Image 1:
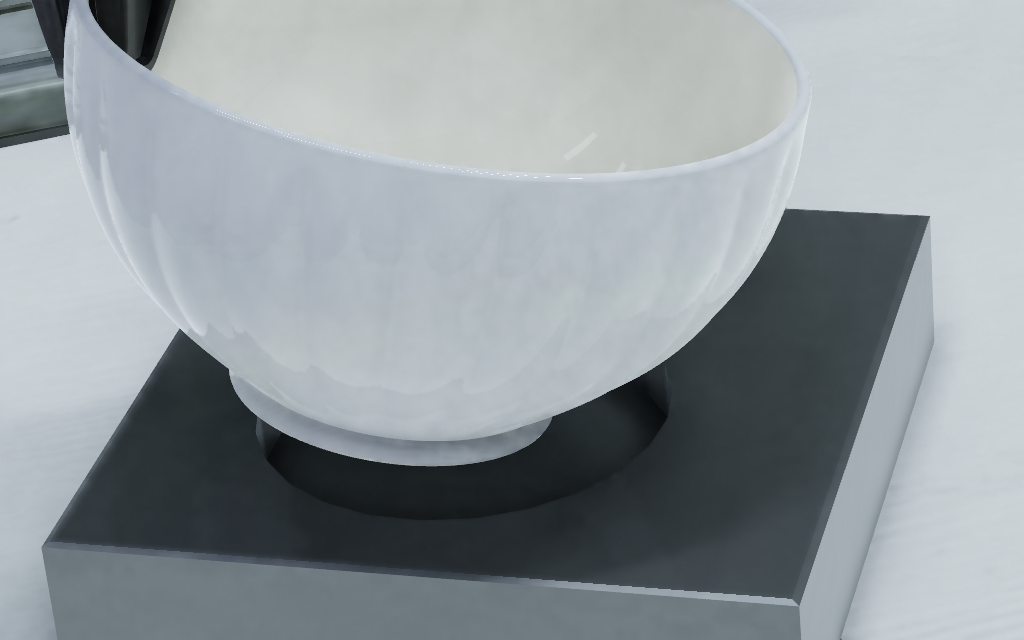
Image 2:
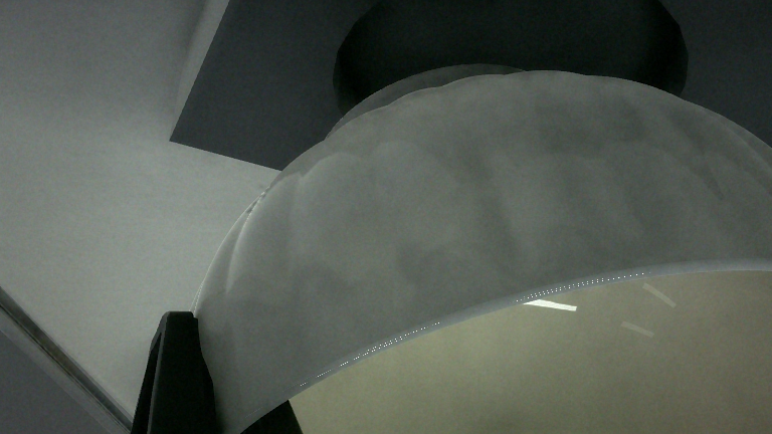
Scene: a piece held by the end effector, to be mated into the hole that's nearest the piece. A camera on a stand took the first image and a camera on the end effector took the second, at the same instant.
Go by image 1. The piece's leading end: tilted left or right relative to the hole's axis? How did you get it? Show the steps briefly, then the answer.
Leading end at [391, 390]
50 mm back along its center line: [431, 115]
If it were straight, that would be at [360, 126]
The difference has a component of 72.2 px right
At about 6.2 px/mm, that's 72.2 / 6.2 = 11.6 mm
Its tail end leans asin(11.6 / 50) = 13° that way, so its leading end points left
=> left

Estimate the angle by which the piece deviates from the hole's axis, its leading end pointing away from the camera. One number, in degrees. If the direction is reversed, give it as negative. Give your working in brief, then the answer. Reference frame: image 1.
If it were straight, the piece would be seen about 59° from end-on
It's seen about 64° from end-on
Its tail end leans 64 - 59 = 5° farther from the camera, so its leading end points closer to the camera
=> -5

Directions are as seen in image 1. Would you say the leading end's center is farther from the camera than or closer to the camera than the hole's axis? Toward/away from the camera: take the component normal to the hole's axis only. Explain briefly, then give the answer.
Image 1: leading end at [391, 390], hole at [463, 404]
Image 2: leading end at [442, 156], hole at [506, 89]
Let g be the gap along the axis, d the offset away from image 1's camera, and s the offset to the right in image 1
s ≈ -11.8 mm
In image 1 it looks 3.6 mm out along the axis: 0.85 g + 0.52 d + 0.01 s = 3.6
In image 2 it looks 13.0 mm out along the axis: 0.78 g - 0.61 d + 0.15 s = 13.0
Solving: g = 10.8 mm, d = -10.4 mm
=> closer
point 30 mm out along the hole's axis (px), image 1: [447, 252]
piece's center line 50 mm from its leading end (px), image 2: [510, 372]
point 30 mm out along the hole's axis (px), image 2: [512, 213]
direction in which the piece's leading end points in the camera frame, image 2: [-0.21, -0.81, 0.55]
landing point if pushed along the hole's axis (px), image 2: [442, 115]
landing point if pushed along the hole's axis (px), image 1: [397, 444]

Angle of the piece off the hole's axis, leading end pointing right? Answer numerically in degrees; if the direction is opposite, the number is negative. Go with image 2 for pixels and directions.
-14

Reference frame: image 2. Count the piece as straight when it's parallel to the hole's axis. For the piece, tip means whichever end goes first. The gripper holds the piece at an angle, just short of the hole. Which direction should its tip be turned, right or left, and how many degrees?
Right, 14 degrees
